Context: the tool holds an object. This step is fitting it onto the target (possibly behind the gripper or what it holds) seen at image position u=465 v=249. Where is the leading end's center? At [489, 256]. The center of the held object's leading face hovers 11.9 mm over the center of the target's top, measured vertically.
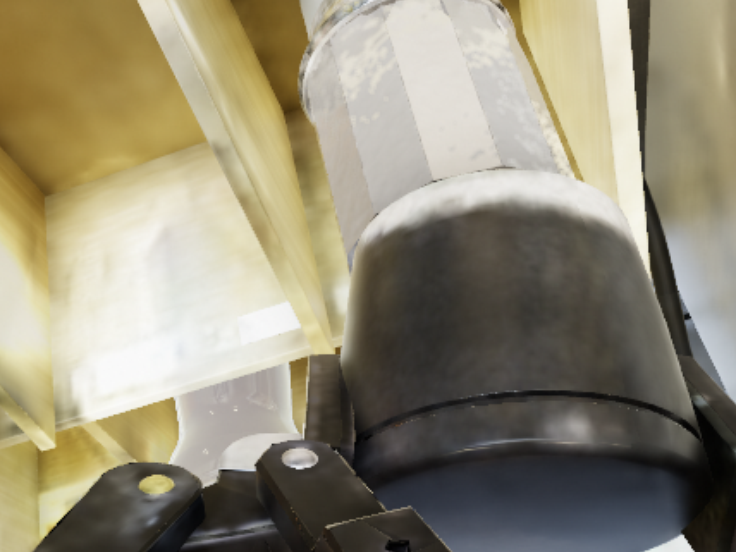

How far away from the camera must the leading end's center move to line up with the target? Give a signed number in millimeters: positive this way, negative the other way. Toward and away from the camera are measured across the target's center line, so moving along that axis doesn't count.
+13
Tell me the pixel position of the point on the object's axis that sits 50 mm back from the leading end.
[512, 516]
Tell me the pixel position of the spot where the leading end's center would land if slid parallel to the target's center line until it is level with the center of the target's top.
[473, 206]
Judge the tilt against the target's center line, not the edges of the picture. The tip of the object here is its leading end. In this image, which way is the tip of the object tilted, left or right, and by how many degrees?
Right, 11 degrees
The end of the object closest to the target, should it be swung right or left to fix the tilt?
It should be swung left.
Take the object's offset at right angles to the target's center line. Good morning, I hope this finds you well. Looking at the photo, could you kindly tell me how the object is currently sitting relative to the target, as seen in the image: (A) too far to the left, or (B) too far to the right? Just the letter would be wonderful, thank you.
B
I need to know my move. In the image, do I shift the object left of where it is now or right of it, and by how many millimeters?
Left of it, 4 mm
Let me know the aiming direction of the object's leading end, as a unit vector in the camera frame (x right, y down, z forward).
[0.01, -0.87, 0.48]
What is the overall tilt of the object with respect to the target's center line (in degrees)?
11°
